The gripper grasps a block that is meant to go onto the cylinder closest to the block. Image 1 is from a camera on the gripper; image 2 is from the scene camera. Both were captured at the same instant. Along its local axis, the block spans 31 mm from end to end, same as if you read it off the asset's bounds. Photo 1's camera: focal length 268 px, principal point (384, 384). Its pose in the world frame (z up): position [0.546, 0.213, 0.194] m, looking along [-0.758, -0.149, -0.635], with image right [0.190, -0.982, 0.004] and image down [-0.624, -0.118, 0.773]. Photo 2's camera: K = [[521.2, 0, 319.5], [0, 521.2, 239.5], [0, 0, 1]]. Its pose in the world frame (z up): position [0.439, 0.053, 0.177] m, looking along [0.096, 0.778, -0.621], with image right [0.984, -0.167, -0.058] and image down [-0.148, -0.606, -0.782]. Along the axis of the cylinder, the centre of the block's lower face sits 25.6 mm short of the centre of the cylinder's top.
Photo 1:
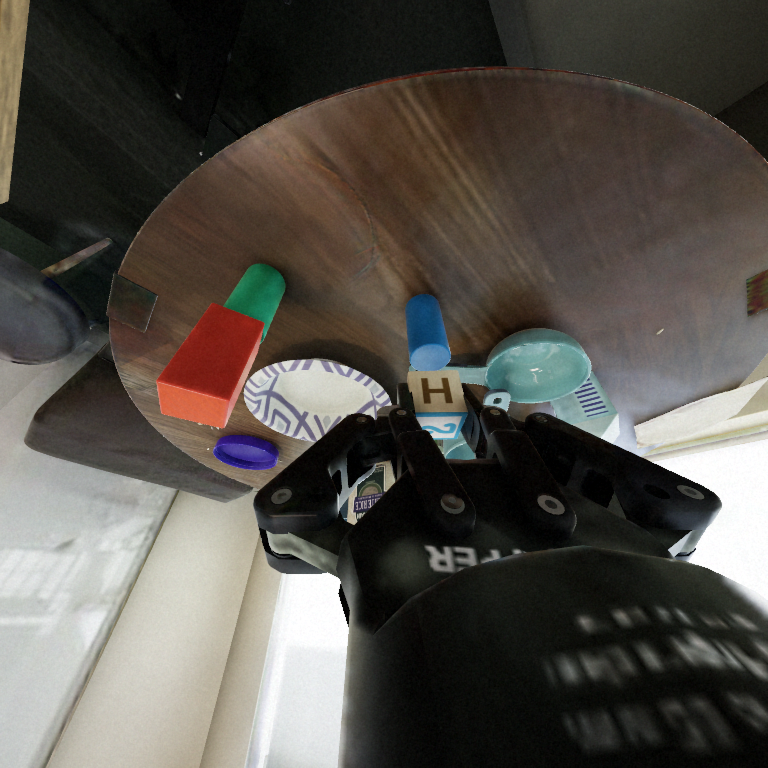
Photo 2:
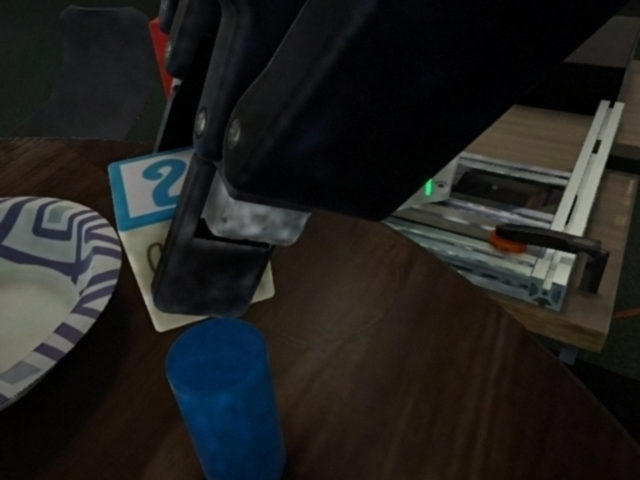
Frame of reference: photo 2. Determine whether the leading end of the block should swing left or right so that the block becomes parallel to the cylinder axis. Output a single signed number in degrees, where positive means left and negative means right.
1
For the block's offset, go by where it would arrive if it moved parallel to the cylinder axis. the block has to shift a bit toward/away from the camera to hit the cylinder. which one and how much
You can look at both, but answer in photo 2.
toward, 3.4 mm
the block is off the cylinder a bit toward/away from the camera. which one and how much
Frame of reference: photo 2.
away, 3.4 mm
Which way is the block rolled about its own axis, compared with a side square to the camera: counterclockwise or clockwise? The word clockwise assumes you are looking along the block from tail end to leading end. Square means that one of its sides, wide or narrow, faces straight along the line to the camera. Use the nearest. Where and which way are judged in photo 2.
counterclockwise
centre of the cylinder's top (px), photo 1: (430, 359)
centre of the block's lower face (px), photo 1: (429, 385)
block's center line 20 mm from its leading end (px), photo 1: (433, 411)
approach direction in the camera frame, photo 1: [0.00, -0.77, 0.63]
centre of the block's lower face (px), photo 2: (205, 277)
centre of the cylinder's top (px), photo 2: (215, 353)
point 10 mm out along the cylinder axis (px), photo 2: (209, 329)
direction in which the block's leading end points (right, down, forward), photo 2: [0.07, 0.78, 0.63]
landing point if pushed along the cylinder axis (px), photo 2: (222, 342)
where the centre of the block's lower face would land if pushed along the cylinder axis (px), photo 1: (425, 356)
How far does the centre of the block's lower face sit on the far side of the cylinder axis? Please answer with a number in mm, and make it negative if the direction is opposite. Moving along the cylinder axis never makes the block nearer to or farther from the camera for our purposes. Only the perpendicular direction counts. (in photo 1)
-3.3
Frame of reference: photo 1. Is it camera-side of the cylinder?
Yes.
